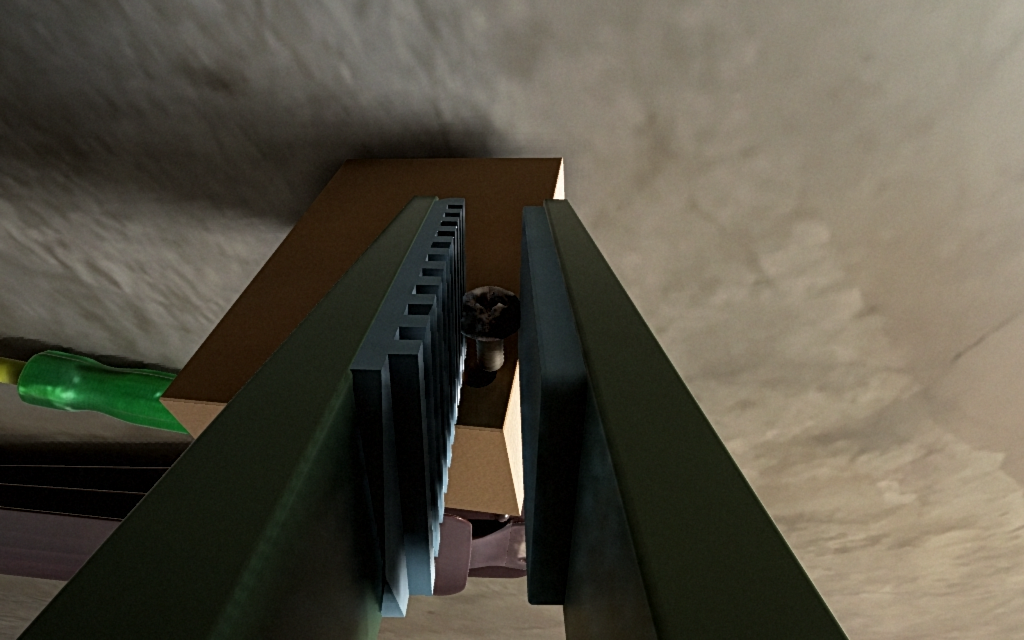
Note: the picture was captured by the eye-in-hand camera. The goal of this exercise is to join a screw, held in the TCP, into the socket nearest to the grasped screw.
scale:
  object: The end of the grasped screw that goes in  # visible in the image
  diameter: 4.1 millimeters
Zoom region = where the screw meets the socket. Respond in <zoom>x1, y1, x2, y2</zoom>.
<zoom>420, 250, 560, 390</zoom>
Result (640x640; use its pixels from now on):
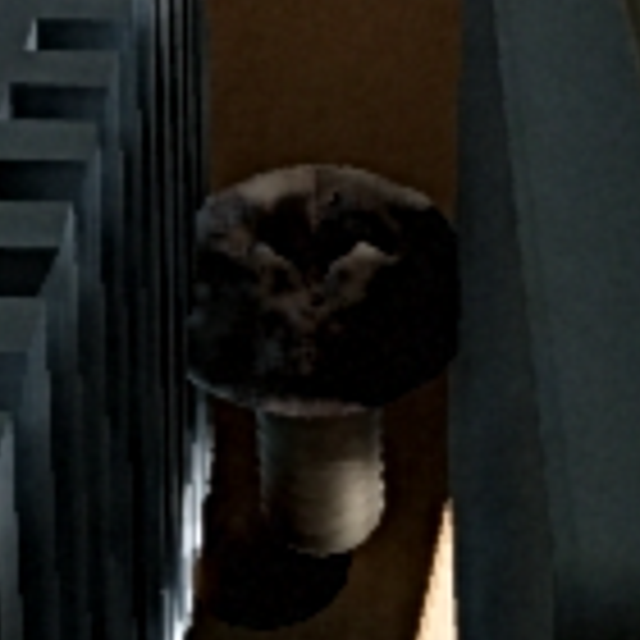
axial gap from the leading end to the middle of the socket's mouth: 1.8 mm

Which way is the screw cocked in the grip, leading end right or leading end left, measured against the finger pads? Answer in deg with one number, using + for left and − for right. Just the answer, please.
-1.3

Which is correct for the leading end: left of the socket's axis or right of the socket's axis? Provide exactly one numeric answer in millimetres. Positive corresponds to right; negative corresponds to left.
2.1

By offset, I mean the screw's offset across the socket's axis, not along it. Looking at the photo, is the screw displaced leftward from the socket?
No

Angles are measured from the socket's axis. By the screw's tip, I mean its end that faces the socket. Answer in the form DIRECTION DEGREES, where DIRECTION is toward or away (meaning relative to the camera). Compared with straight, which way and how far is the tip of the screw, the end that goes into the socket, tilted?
away 2.0
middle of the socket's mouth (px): (271, 565)
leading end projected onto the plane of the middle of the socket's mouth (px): (329, 546)
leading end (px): (322, 513)

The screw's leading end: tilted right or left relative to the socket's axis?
left

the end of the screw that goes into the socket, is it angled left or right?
left
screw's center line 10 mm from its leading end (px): (315, 311)
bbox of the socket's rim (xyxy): [192, 505, 350, 629]
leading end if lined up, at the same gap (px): (264, 533)
